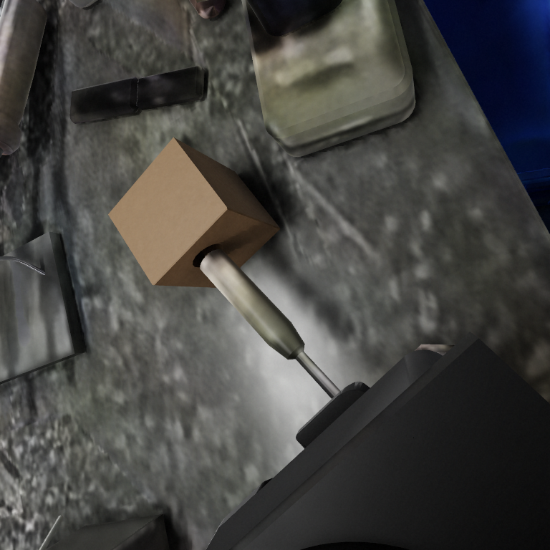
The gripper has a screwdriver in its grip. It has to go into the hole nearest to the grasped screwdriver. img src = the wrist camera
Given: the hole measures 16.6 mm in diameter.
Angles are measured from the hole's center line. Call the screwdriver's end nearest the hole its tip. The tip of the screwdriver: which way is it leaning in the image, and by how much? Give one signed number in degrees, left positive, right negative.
6.6°

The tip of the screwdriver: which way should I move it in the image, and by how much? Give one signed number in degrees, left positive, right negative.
-6.6°

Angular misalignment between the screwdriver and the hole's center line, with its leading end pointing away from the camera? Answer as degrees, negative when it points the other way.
3.4

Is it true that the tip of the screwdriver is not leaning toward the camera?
Yes

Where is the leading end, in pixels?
(209, 257)

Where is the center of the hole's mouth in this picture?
(208, 255)

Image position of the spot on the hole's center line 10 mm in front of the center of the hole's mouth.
(219, 271)

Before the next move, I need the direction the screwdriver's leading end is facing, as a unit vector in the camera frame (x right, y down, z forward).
[-0.66, -0.67, 0.35]

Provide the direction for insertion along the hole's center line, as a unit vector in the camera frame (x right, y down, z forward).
[-0.58, -0.76, 0.31]

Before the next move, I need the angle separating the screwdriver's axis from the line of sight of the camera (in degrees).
61.6

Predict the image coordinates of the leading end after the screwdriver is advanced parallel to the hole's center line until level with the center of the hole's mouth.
(208, 255)

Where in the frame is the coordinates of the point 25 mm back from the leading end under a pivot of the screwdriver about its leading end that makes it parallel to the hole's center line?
(238, 298)

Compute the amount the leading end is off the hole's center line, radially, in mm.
0.0
